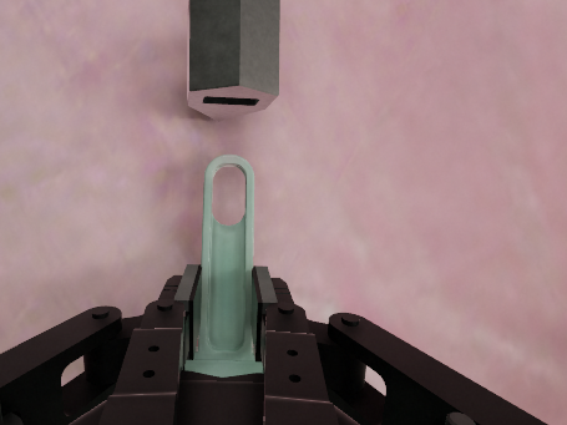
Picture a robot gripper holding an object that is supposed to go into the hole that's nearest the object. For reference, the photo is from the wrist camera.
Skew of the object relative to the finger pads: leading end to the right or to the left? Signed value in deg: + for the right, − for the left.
0

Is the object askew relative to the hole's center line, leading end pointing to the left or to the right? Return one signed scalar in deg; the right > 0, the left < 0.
1

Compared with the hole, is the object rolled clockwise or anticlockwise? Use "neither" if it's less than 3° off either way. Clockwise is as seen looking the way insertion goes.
anticlockwise
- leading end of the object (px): [229, 155]
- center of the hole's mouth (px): [230, 101]
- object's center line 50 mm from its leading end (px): [227, 275]
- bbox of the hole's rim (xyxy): [202, 96, 260, 105]
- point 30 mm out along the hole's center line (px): [229, 174]
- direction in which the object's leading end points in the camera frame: [0.02, -1.00, 0.02]

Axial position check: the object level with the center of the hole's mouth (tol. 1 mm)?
no
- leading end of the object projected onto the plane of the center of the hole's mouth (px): [230, 103]
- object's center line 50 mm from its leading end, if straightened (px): [228, 274]
